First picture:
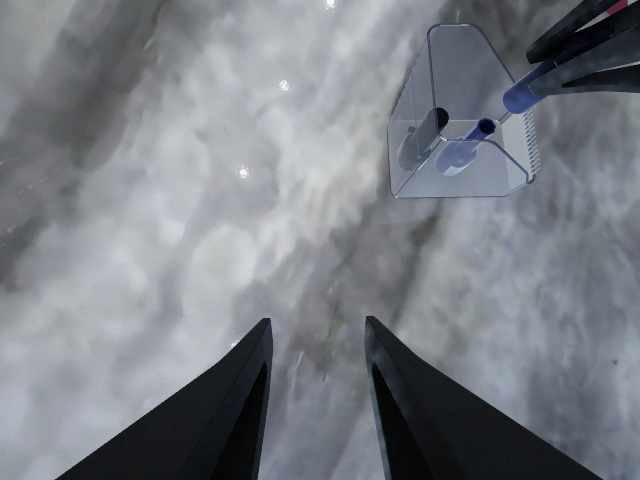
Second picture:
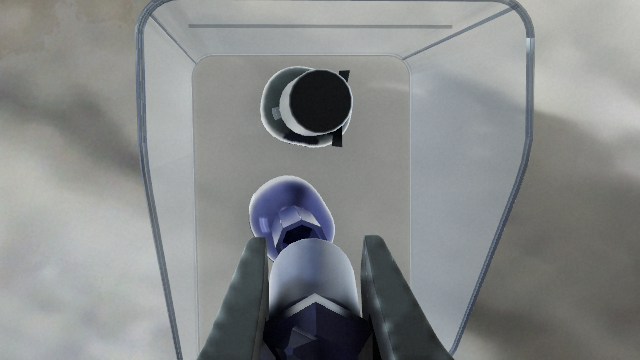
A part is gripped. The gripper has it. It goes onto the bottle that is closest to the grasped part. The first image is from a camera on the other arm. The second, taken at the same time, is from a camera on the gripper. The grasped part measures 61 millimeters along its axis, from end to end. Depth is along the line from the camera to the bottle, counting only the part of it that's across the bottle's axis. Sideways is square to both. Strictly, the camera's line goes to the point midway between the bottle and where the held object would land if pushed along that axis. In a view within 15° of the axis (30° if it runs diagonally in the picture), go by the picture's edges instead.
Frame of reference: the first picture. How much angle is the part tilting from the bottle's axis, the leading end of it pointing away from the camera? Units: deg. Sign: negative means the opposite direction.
-1
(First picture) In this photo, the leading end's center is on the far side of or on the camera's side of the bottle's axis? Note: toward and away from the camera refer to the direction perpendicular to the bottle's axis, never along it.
far side
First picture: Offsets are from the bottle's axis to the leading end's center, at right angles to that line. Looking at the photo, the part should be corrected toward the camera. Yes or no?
Yes
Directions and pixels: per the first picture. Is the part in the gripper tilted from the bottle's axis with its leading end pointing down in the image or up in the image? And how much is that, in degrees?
6° up
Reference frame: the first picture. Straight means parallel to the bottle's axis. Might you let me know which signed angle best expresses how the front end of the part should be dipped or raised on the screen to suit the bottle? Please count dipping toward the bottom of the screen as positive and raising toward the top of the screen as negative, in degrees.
+6°
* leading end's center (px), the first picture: (515, 100)
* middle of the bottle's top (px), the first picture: (486, 126)
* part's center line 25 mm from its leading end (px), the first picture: (544, 79)
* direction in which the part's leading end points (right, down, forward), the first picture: [-0.11, 0.10, 0.99]
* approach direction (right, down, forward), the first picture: [-0.02, 0.17, 0.99]
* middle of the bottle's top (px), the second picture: (302, 246)
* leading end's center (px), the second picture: (312, 278)
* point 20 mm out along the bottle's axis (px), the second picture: (307, 259)
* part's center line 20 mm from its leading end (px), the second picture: (313, 306)
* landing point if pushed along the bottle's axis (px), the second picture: (302, 252)
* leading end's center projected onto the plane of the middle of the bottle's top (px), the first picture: (488, 126)
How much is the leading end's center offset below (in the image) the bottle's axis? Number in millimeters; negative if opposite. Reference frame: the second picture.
1.8
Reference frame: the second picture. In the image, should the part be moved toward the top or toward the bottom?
Top
